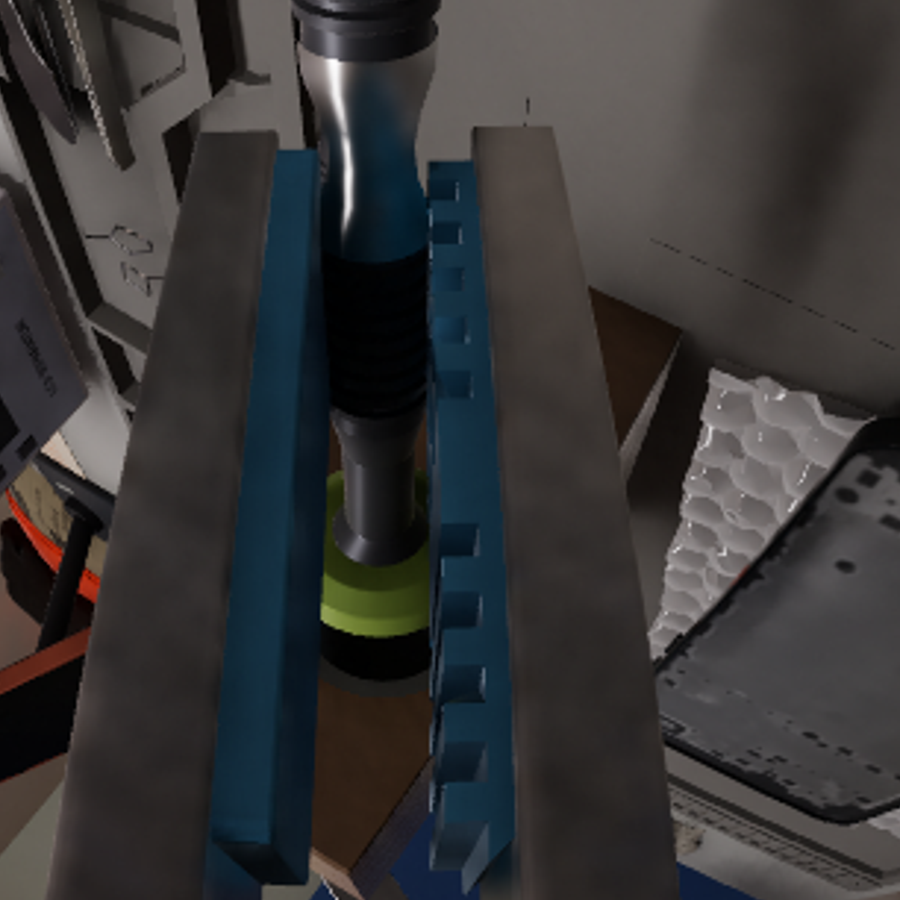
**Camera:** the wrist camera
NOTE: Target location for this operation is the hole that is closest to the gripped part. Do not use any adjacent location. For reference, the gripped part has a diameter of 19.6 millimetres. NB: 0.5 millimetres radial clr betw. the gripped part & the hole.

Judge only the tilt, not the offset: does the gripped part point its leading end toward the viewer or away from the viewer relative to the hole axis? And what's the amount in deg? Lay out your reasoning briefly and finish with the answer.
If it were straight, the gripped part would be seen about 23° from end-on
It's seen about 34° from end-on
Its tail end leans 34 - 23 = 11° away from the viewer, so its leading end points toward the viewer
Answer: 11 degrees toward

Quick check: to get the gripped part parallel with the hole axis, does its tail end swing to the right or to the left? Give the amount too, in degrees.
1 degree left

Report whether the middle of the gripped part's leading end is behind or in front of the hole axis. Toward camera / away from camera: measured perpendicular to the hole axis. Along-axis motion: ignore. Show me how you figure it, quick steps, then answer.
Leading end at (380, 559), hole at (384, 603)
Gap along the axis ≈ 23.0 mm
Pushed straight in, it lands at (385, 629)
Its miss has a component of 26.4 px toward the viewer
Scale that way ≈ 7.44 px/mm
Offset = 26.4 / 7.44 = 3.5 mm
Answer: In front

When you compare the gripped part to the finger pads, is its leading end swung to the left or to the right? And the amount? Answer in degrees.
0 degrees
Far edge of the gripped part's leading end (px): (376, 486)
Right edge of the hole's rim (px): (466, 597)
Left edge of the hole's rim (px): (301, 607)
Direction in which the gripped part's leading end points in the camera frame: [0.05, 0.80, 0.60]
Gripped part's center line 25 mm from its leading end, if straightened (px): (373, 442)
